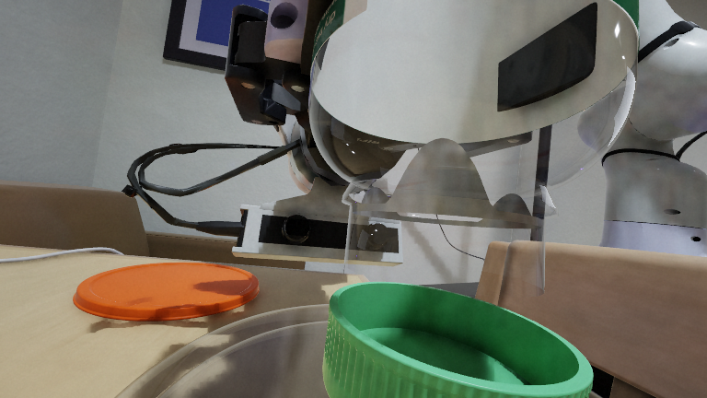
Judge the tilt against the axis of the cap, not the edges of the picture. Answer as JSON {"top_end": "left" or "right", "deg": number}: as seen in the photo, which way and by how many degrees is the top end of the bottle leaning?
{"top_end": "left", "deg": 3.3}
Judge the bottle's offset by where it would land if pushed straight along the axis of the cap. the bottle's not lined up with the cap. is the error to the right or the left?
to the left
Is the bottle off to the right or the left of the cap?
It's off to the left.
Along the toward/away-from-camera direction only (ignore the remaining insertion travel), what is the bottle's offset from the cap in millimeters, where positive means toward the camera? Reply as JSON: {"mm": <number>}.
{"mm": -3.5}
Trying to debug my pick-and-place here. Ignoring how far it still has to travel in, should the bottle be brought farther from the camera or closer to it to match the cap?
Closer
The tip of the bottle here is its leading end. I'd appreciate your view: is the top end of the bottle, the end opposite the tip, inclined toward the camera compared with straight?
No
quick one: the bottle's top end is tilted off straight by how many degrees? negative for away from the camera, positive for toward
-3.1°
